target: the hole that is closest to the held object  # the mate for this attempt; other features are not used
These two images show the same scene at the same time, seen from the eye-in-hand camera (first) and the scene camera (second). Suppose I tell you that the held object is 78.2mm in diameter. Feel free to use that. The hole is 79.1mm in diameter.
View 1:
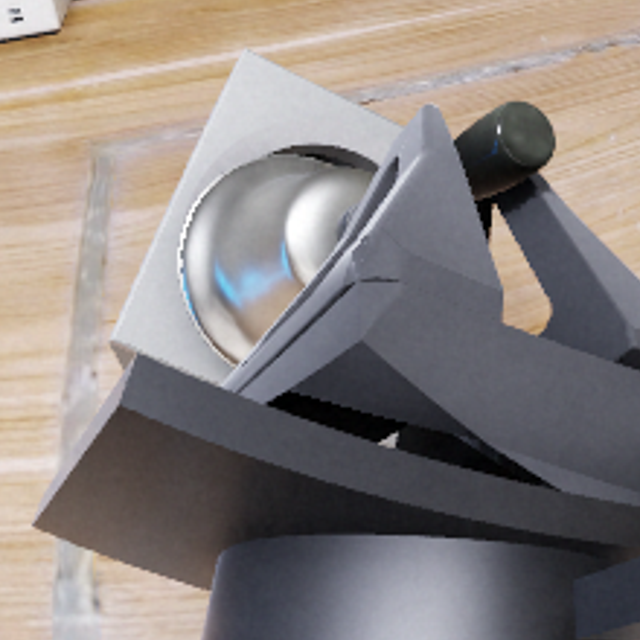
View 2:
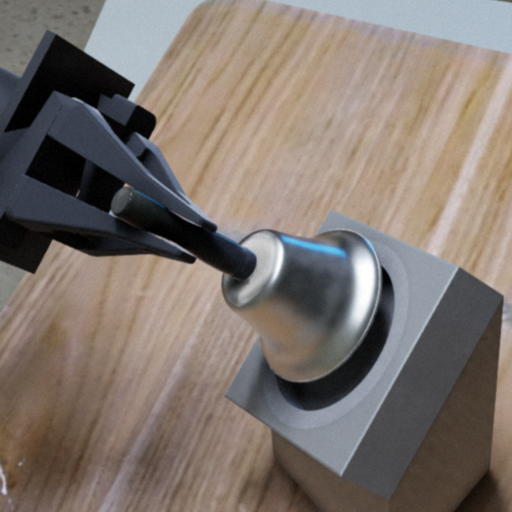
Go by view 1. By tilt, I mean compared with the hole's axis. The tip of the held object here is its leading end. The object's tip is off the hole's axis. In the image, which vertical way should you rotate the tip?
Up
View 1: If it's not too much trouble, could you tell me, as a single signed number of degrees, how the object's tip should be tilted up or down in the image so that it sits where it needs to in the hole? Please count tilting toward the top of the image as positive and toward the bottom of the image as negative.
+2°
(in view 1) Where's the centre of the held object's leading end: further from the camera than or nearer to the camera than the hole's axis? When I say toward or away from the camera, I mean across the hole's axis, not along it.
Nearer
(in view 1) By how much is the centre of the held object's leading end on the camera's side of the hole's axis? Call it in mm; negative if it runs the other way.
13
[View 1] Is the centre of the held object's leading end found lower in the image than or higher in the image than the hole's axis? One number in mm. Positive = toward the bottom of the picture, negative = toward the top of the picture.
1
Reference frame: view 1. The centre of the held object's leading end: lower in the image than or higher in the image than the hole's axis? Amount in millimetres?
1 mm lower
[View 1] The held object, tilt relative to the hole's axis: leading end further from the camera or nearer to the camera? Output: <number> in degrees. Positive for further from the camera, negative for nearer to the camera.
-4
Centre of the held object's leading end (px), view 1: x=297, y=270
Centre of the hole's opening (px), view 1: x=325, y=255
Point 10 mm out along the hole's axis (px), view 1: x=334, y=251
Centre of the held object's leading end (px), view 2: x=321, y=305
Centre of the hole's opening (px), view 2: x=333, y=333
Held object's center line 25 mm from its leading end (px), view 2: x=285, y=286
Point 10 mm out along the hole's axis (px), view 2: x=318, y=324
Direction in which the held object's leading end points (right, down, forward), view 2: [0.63, 0.36, 0.69]
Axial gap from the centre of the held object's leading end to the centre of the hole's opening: 7 mm
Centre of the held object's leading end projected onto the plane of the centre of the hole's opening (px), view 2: x=331, y=311
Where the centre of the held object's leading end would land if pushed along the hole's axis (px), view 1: x=292, y=272
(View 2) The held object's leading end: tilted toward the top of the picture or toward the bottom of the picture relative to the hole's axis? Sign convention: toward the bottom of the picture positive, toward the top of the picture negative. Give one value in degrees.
-2
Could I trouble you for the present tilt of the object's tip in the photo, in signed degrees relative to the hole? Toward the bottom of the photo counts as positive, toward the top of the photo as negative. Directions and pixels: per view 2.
-2°
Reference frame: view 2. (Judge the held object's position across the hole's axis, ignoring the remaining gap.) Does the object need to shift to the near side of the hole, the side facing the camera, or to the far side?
near
